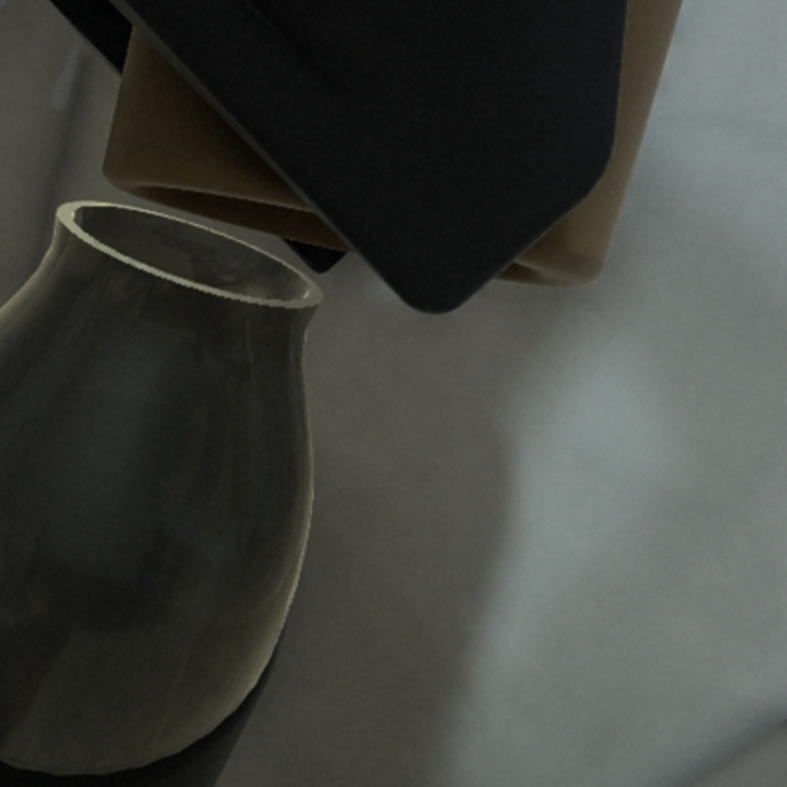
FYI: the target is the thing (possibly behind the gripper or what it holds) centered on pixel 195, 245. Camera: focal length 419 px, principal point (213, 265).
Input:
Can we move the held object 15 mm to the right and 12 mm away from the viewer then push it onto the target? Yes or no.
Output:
No. That move goes the wrong way. Swing the held object's top 7 degrees to the right and 10 degrees toward the viewer, pivoting on its leading end. Move the held object 15 mm to the left and 12 mm away from the viewer. Then push it straight on.

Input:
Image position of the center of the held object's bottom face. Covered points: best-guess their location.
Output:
(315, 235)

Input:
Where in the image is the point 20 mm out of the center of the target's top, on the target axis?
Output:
(239, 115)

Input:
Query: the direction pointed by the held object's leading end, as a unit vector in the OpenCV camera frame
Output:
[-0.23, 0.97, 0.06]

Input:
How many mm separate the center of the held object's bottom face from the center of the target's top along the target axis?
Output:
9 mm

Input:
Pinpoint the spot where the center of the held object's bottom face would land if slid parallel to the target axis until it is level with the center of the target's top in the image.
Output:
(289, 301)

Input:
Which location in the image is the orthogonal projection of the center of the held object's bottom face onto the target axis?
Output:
(213, 191)
